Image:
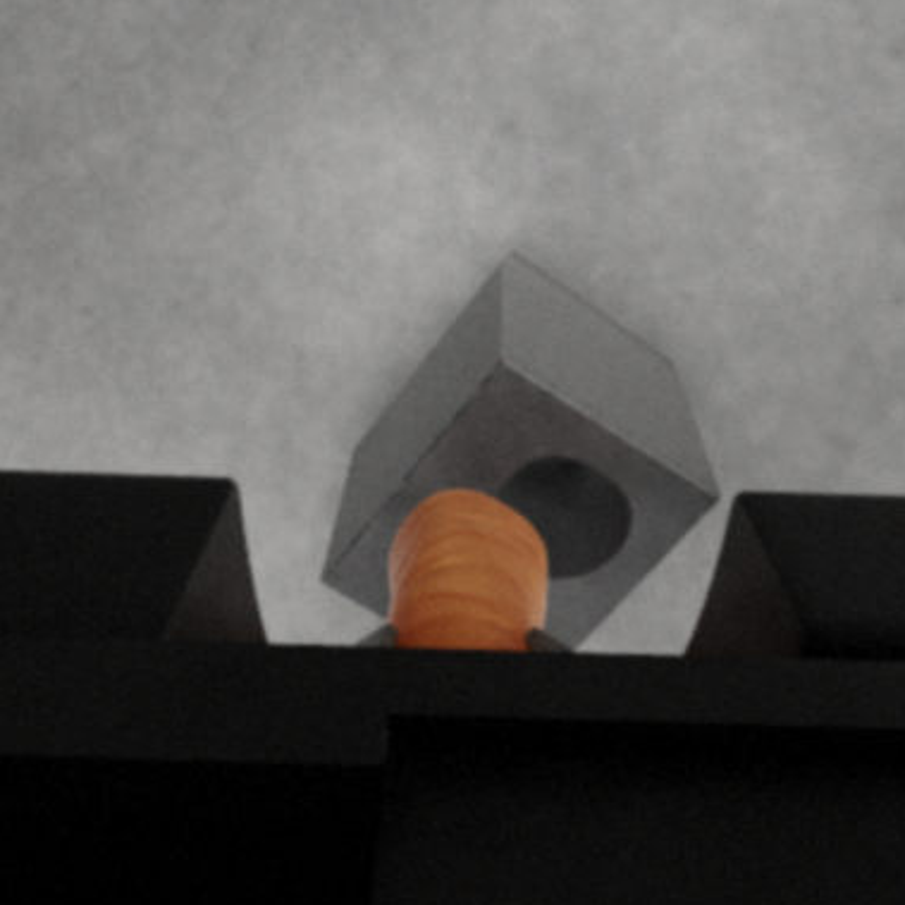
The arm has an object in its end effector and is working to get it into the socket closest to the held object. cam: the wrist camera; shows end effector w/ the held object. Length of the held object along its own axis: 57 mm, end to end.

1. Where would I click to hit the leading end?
(465, 556)

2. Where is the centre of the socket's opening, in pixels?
(556, 519)

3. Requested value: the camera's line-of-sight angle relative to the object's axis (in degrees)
40

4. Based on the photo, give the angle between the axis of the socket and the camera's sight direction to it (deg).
43

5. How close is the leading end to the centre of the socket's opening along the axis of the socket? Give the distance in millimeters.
21 mm

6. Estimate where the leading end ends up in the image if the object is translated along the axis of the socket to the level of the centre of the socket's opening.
(469, 479)

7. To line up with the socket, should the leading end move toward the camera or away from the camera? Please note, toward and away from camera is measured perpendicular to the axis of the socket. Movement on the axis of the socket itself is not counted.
away

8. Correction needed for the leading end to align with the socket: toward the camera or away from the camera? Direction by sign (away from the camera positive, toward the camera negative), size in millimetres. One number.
11

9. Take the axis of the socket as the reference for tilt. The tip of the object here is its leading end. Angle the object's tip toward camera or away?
toward

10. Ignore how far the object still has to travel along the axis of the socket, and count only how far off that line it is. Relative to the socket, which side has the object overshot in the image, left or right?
Left

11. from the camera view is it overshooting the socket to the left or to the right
to the left
